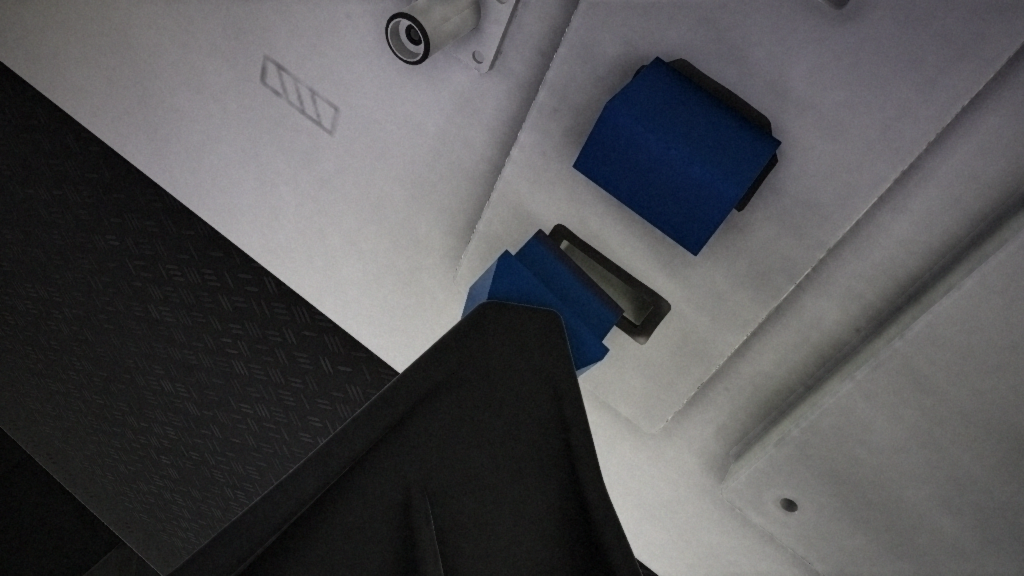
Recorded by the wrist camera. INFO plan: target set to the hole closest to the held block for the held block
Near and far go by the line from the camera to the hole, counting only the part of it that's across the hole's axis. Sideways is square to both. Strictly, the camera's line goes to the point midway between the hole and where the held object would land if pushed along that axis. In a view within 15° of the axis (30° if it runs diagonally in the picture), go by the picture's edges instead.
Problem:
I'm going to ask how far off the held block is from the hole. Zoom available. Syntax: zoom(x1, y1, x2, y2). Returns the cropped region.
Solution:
zoom(430, 60, 780, 410)
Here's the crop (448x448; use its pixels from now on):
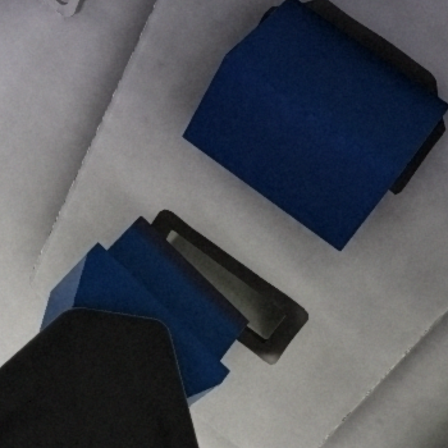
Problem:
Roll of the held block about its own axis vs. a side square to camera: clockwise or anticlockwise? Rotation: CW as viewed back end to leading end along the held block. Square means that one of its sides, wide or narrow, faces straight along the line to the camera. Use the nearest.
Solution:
Clockwise
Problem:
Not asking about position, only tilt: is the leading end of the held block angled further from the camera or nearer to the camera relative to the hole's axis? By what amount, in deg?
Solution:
Further, 1°
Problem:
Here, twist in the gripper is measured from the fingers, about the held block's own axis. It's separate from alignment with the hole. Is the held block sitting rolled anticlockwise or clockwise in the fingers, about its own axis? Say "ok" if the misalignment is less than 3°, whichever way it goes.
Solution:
Clockwise
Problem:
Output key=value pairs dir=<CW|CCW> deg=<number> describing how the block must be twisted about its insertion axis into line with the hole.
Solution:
dir=CCW deg=12
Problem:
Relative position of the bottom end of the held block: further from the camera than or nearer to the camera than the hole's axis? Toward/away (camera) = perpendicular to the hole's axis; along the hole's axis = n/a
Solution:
Nearer
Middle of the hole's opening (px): (217, 287)
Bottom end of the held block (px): (181, 281)
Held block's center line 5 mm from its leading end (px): (162, 303)
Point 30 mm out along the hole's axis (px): (103, 424)
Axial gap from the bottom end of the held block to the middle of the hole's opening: 13.3 mm
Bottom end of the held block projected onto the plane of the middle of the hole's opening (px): (229, 225)
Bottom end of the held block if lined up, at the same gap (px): (171, 343)
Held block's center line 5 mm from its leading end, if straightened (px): (161, 303)
